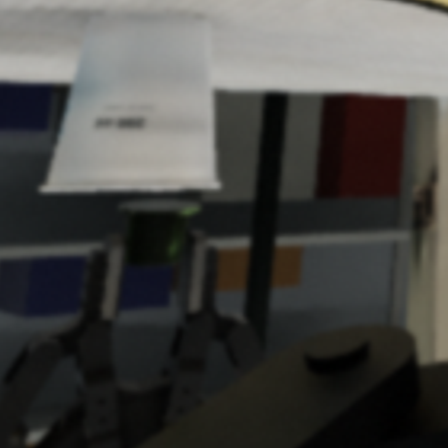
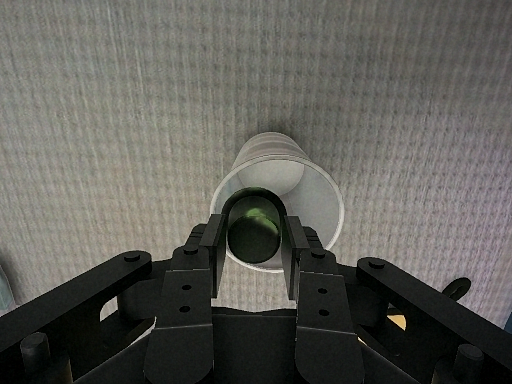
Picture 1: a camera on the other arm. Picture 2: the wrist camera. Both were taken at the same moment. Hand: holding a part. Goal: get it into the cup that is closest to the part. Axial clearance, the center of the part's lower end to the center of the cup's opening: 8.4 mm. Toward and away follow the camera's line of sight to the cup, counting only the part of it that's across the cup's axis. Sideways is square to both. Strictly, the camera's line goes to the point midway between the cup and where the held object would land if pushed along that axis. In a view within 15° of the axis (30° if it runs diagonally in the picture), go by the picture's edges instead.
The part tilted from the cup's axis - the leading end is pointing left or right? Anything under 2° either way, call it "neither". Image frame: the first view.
neither
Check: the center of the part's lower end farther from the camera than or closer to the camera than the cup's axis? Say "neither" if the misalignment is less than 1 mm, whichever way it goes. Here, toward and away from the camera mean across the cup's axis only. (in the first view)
farther
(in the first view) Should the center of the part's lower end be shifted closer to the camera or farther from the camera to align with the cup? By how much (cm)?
0.66 cm closer
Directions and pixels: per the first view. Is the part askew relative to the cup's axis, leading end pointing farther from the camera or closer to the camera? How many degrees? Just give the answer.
9.6° closer
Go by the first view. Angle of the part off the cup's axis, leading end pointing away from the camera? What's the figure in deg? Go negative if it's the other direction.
-9.6
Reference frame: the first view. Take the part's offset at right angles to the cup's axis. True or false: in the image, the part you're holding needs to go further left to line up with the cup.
True
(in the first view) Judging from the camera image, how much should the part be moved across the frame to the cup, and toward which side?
11.7 mm toward the left
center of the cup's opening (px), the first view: (133, 188)
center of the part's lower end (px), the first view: (160, 205)
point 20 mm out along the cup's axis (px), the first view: (128, 230)
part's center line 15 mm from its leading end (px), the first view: (156, 235)
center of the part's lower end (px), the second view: (254, 218)
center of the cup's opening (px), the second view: (276, 219)
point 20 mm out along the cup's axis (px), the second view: (279, 239)
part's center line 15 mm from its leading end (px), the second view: (254, 229)
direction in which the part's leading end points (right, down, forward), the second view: [-0.01, -0.26, 0.96]
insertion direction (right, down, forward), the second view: [-0.01, -0.42, 0.91]
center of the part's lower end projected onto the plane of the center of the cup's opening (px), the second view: (253, 211)
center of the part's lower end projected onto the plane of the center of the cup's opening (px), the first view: (161, 188)
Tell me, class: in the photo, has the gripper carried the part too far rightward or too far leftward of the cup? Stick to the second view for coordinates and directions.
It has carried it too far leftward.
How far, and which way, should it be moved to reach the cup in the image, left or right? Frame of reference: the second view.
12.0 mm right
